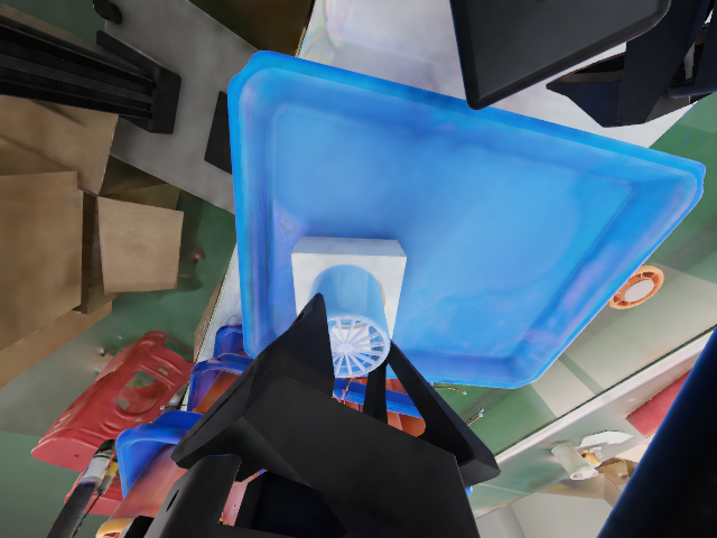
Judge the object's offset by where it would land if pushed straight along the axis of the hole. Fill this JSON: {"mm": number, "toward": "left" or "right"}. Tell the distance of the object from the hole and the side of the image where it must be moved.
{"mm": 2.8, "toward": "right"}
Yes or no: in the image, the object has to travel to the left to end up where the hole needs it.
No
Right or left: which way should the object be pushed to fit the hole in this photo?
It should be pushed to the right.
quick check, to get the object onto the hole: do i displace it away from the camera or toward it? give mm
away from the camera, 8.5 mm
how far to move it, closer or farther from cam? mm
farther, 8.5 mm
